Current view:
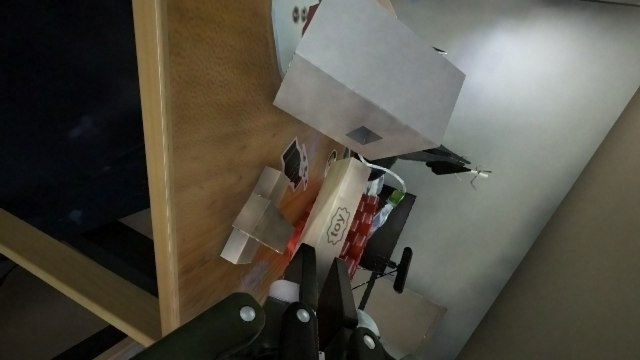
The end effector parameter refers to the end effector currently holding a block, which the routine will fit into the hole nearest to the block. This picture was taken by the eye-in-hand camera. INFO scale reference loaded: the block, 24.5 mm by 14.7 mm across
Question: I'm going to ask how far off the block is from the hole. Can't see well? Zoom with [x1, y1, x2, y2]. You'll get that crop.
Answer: [250, 120, 440, 310]
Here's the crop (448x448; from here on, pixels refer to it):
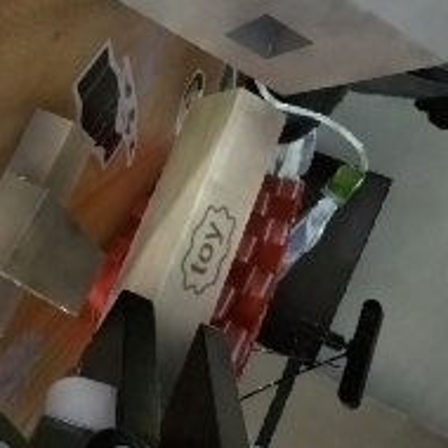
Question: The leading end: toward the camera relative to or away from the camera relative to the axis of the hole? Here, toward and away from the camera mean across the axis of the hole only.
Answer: toward
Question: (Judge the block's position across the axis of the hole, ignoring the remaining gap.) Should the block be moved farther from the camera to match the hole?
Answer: Yes
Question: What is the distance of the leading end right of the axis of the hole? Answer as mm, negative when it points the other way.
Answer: 0.2
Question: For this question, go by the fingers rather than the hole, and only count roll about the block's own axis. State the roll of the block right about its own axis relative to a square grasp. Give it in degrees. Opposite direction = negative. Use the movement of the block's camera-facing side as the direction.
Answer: 8.6
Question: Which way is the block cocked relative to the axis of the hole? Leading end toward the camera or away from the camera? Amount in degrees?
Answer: 3.5° away
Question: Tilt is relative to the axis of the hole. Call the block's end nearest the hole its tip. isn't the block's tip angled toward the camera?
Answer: no
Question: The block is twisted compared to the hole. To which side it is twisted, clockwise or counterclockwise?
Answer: Clockwise
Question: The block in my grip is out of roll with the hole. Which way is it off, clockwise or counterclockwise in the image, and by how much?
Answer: Clockwise, by 5.1°.
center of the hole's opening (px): (266, 38)
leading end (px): (238, 105)
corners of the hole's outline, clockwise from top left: (223, 34), (266, 13), (314, 43), (266, 59)
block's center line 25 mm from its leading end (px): (202, 195)
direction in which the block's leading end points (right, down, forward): [0.38, -0.89, 0.23]
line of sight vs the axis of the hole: 67.0°
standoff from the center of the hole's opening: 22.4 mm
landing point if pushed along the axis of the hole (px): (270, 29)
